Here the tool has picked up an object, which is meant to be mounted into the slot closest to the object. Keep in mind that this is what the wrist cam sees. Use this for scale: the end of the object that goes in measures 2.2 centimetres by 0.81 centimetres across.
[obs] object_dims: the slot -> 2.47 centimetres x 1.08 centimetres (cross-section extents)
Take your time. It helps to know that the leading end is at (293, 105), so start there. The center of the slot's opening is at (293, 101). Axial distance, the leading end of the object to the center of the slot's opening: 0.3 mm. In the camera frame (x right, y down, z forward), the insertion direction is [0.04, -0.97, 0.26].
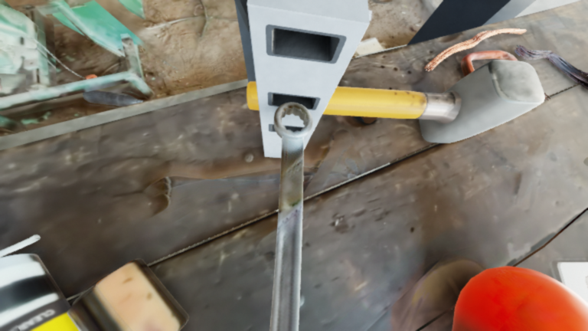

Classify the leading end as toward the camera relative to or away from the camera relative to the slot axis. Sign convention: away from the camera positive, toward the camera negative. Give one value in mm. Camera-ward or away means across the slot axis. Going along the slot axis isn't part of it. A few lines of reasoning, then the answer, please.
Leading end at (293, 105), slot at (293, 101)
Gap along the axis ≈ 0.3 mm
Pushed straight in, it lands at (293, 105)
Its miss has a component of 3.5 px away from the camera
Scale that way ≈ 1.0 px/mm
Offset = 3.5 / 1.0 = 3.5 mm
Answer: 3.5

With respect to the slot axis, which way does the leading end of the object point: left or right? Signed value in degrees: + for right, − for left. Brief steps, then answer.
Leading end at (293, 105)
50 mm back along its center line: (288, 189)
If it were straight, that would be at (289, 190)
The difference has a component of 1.0 px left
At about 1.93 px/mm, that's 1.0 / 1.93 = 0.5 mm
Its tail end leans asin(0.5 / 50) = 1° that way, so its leading end points right
Answer: 1

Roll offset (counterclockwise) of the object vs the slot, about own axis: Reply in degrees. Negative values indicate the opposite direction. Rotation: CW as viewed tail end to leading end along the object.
-1

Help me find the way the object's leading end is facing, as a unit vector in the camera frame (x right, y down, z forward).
[0.05, -0.96, 0.28]

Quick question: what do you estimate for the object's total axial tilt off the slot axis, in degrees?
1°
